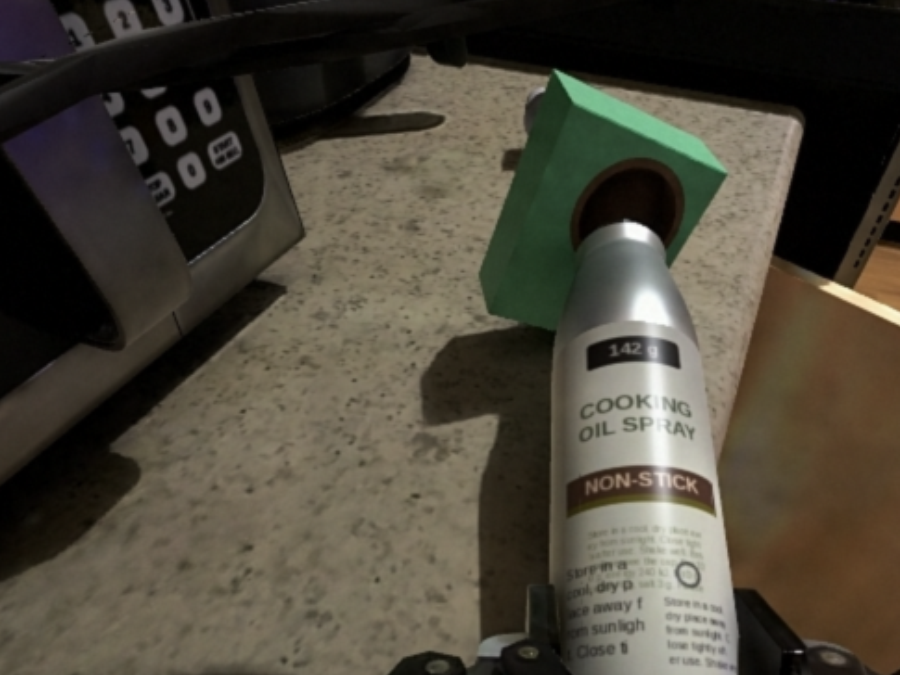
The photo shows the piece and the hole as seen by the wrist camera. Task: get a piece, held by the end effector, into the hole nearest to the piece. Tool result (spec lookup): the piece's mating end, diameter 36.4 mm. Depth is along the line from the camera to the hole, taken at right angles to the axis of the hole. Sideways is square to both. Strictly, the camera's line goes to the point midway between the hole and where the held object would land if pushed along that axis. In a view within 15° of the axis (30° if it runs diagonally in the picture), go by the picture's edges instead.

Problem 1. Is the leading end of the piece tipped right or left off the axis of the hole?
right
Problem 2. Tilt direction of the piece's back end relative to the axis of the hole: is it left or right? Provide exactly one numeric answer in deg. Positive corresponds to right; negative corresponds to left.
-15
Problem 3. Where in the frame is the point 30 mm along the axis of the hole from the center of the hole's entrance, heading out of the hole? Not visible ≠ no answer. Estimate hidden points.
[650, 262]
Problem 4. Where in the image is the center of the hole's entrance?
[627, 221]
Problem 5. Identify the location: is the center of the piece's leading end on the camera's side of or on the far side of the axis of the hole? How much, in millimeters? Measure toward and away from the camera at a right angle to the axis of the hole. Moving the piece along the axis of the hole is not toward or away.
3.7 mm to the far side
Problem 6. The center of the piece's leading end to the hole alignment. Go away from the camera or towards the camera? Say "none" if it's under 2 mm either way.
towards
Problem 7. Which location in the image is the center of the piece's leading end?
[618, 245]
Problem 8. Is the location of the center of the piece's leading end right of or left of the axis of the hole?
left
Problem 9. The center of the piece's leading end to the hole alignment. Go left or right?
right
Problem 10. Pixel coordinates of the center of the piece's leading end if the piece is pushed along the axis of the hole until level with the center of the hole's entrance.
[615, 239]
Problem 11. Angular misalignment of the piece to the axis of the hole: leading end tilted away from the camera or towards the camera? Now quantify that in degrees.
1 degree towards
